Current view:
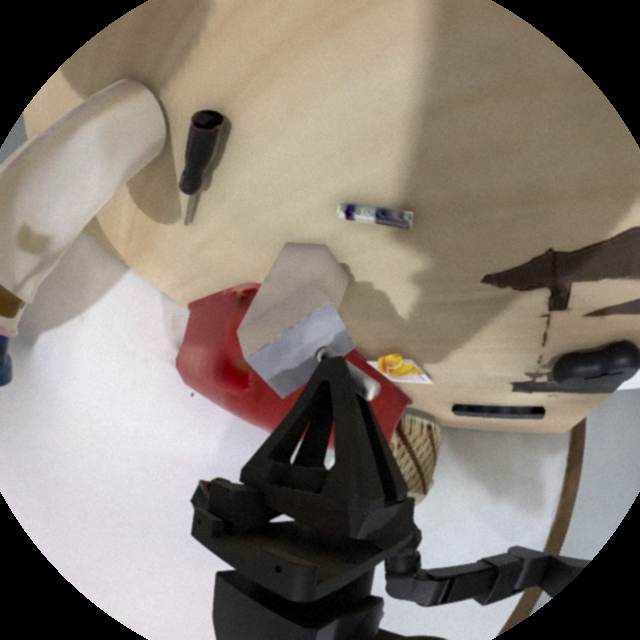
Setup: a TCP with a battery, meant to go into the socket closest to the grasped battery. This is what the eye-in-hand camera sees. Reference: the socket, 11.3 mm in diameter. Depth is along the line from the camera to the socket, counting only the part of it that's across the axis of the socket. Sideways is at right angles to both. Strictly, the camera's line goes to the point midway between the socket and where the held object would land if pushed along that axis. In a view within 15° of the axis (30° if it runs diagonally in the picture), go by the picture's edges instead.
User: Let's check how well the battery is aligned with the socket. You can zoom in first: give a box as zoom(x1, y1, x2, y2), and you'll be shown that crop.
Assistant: zoom(290, 300, 390, 400)
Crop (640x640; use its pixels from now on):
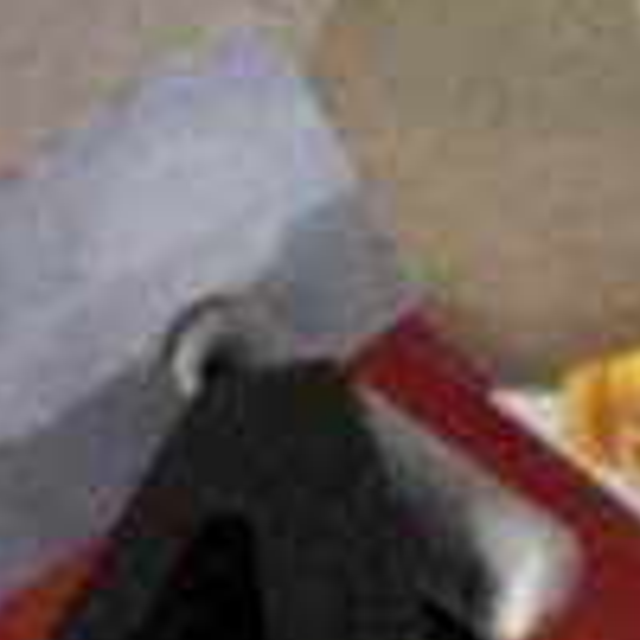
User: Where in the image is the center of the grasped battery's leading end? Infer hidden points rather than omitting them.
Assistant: x=212, y=344
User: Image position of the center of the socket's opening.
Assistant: x=211, y=346
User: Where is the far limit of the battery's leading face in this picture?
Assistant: x=236, y=374
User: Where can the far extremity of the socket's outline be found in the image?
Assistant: x=239, y=381
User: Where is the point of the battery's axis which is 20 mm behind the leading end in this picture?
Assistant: x=343, y=445
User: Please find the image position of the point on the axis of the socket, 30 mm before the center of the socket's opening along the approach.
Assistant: x=365, y=537
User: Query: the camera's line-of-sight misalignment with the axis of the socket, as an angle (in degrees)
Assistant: 42
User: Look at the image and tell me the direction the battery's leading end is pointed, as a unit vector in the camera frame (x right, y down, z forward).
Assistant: [-0.55, -0.34, 0.76]
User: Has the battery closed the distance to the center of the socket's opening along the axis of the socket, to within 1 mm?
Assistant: Yes
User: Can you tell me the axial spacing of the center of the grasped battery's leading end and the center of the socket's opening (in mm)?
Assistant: 0.4
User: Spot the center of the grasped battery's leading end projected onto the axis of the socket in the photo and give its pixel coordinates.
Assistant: x=212, y=348
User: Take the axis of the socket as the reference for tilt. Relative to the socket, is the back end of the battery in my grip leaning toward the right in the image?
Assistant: Yes
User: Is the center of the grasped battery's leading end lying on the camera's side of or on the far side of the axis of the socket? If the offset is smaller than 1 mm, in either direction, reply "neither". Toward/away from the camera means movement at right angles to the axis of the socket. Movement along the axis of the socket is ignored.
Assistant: neither
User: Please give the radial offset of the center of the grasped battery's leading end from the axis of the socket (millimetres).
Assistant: 0.5
